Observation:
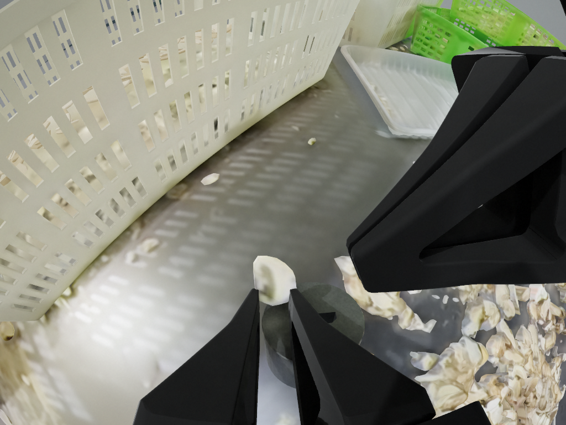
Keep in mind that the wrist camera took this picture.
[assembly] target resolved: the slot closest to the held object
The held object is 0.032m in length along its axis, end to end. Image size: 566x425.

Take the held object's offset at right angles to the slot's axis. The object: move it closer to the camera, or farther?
Closer
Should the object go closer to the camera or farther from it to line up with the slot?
Closer
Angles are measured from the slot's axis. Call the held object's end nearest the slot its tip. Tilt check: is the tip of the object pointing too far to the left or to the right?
right
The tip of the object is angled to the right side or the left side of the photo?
It is angled to the right side.
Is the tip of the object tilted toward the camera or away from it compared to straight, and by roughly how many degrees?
Away from the camera, 2°
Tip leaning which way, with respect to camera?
Away from the camera.
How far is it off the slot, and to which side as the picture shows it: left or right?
17 mm to the left
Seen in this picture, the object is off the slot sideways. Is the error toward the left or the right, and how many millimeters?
Toward the left, 17 mm
